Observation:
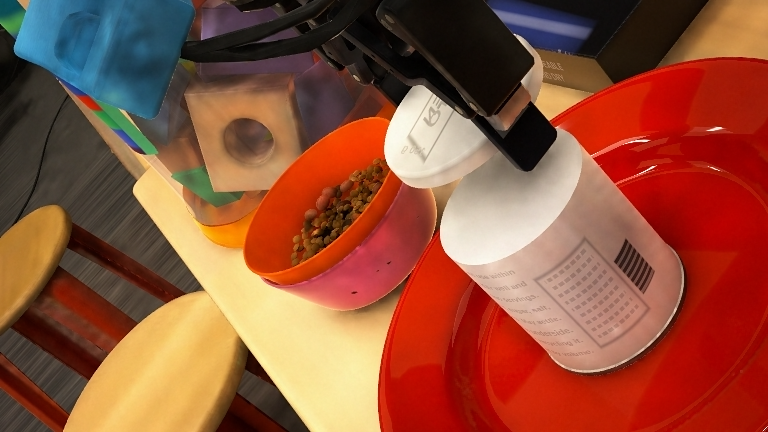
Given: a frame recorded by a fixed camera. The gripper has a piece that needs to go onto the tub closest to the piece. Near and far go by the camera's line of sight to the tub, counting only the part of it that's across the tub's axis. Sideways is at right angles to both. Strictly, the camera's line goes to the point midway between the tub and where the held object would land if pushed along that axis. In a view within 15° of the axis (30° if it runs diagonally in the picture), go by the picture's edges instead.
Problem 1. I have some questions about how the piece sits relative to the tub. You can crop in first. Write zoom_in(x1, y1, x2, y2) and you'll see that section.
zoom_in(340, 20, 670, 350)
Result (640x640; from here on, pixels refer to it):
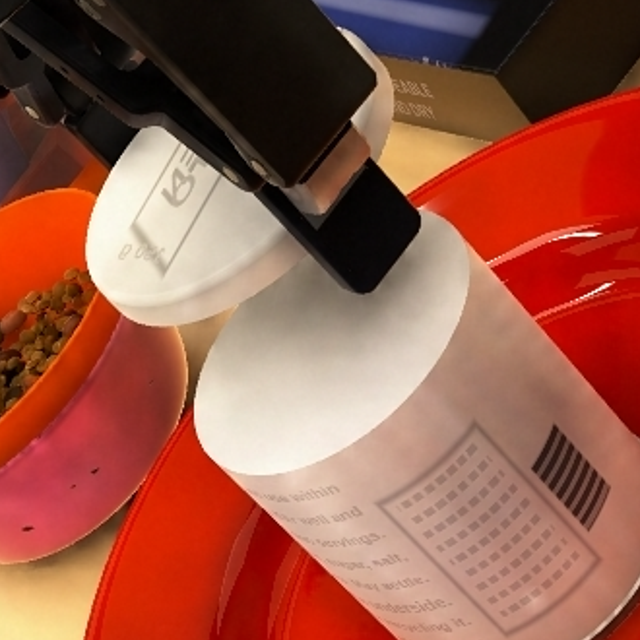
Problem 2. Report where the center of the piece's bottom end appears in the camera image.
(245, 183)
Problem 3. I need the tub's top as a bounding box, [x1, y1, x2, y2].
[193, 208, 468, 474]
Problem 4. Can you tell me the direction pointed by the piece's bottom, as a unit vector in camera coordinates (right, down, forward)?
[0.64, 0.58, 0.50]
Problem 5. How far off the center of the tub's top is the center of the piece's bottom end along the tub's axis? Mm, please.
29 mm
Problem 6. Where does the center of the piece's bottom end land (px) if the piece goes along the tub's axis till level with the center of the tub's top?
(322, 266)
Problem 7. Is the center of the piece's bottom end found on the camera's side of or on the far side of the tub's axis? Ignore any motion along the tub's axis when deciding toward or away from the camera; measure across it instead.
far side
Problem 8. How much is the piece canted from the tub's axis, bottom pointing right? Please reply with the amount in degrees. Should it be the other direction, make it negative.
1
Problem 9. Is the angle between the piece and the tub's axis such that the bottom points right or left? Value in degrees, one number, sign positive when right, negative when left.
1
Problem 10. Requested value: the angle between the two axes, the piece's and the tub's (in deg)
1 deg
